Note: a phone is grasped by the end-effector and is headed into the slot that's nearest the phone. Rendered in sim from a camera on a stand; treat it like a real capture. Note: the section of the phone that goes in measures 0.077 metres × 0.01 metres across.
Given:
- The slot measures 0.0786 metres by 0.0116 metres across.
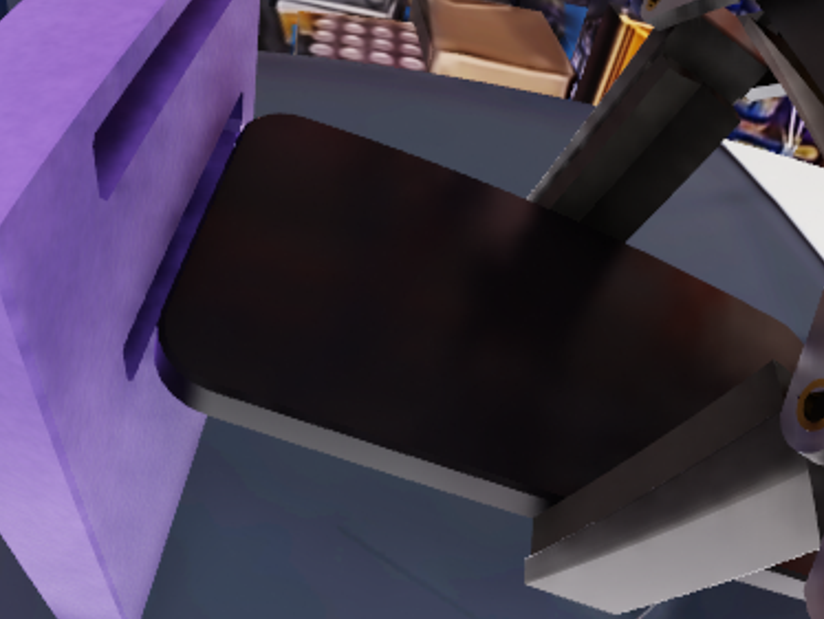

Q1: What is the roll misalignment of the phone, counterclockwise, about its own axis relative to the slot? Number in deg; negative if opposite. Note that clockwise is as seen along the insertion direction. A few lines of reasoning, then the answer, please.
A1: Across its leading end, its midline runs from (199, 237) to (206, 202)
Matched to the slot, that would run from (199, 237) to (206, 203)
So it's rolled about 0°
Final answer: 0
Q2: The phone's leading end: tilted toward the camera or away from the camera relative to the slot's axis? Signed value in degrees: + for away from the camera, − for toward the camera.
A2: -6
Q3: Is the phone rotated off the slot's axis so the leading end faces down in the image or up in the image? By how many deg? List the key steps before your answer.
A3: Leading end at (203, 220)
50 mm back along its center line: (447, 304)
If it were straight, that would be at (461, 276)
The difference has a component of 31.7 px down in the image
At about 5.21 px/mm, that's 31.7 / 5.21 = 6.1 mm
Its back end leans asin(6.1 / 50) = 7° that way, so its leading end points up in the image
Final answer: up, 7 deg
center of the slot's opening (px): (194, 213)
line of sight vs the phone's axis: 84 deg
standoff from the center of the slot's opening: 2.7 mm
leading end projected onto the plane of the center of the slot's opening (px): (189, 218)
